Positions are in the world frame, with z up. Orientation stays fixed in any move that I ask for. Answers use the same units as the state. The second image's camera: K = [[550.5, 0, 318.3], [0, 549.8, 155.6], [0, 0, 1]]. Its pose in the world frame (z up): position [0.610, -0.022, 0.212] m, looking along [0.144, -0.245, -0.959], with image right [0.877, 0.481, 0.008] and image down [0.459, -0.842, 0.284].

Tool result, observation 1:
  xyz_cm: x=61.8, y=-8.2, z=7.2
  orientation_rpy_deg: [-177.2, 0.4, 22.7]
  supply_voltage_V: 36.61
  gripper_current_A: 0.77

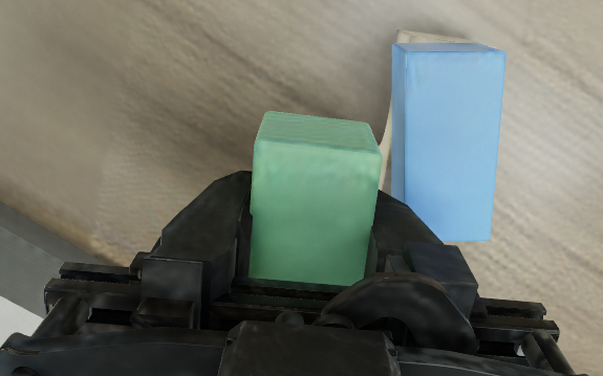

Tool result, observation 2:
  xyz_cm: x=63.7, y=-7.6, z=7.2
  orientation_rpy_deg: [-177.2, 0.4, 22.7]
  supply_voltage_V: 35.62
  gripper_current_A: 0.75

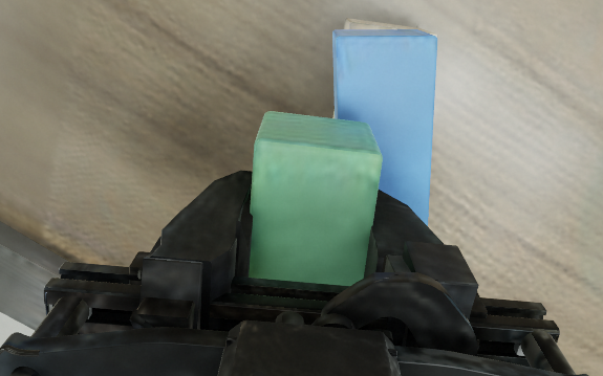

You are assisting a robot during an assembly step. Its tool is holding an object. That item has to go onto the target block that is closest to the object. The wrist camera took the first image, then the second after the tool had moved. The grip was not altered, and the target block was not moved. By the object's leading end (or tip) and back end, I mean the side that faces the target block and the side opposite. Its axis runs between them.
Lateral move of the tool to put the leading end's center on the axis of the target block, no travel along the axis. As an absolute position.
x=64.7, y=-4.7, z=7.2
